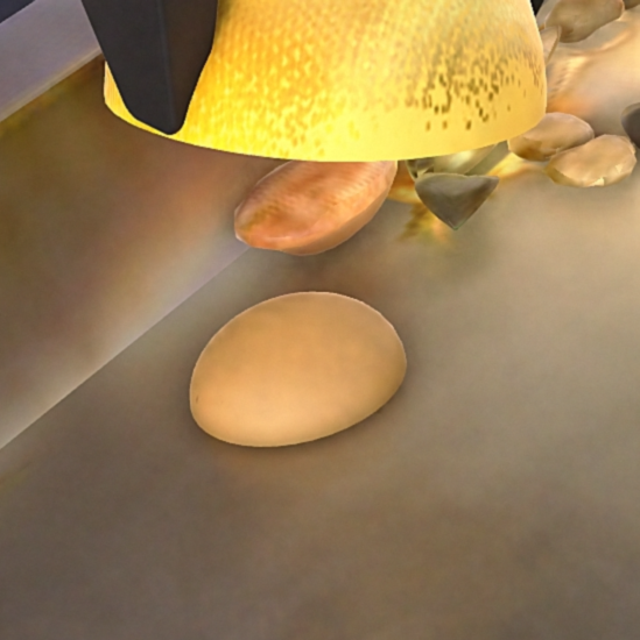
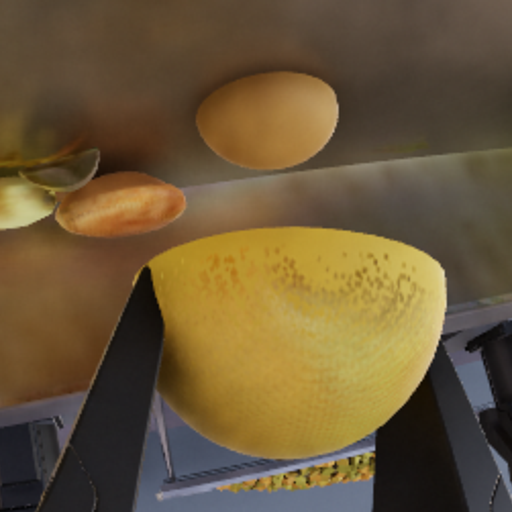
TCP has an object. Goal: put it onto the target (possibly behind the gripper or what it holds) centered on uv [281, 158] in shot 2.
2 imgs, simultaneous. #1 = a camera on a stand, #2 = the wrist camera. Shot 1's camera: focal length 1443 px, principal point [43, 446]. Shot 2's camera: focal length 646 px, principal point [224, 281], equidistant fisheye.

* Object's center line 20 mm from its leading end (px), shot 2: [287, 402]
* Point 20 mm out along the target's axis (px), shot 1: [264, 196]
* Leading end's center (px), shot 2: [290, 297]
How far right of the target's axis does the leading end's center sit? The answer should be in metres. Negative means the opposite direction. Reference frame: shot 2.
-0.0055
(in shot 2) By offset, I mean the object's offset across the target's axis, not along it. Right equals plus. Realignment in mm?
5.5 mm
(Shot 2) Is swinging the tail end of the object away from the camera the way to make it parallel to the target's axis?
Yes
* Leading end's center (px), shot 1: [311, 97]
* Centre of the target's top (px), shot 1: [285, 315]
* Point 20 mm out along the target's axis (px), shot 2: [305, 242]
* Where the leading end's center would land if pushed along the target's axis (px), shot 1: [341, 297]
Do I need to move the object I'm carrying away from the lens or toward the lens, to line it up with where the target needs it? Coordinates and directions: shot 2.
I need to move it away from the lens.
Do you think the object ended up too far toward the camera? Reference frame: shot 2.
Yes
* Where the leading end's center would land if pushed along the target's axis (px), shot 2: [252, 151]
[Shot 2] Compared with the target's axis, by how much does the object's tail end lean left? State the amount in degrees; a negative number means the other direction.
+15
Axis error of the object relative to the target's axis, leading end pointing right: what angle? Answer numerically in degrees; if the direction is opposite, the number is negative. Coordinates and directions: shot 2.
+15
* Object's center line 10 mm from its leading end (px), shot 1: [315, 20]
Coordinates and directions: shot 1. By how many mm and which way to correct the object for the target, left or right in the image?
8.2 mm left
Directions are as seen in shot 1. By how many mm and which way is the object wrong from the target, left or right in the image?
8.2 mm right
